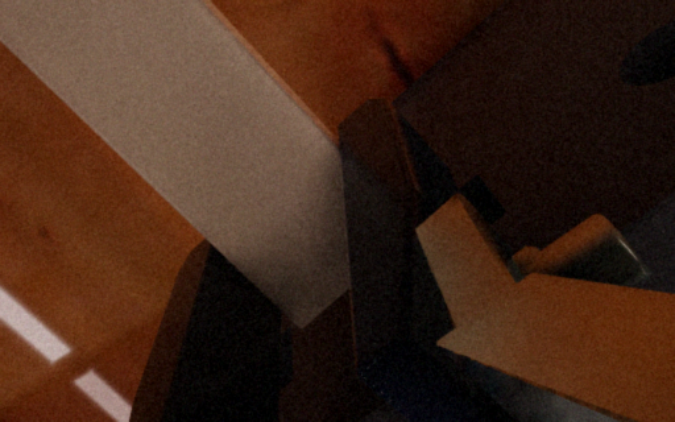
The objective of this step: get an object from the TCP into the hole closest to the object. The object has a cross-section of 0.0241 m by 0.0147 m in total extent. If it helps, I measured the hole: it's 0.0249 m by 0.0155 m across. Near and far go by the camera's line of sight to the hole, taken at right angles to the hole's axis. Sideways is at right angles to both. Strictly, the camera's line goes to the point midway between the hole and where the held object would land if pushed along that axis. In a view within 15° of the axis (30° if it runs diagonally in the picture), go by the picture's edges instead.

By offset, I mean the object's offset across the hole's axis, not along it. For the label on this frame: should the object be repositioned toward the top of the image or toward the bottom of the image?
Top
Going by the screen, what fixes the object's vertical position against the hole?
Bring it higher
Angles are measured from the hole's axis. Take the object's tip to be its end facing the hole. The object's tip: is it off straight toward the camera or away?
Toward, by 10°.
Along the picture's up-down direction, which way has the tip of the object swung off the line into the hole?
Downward
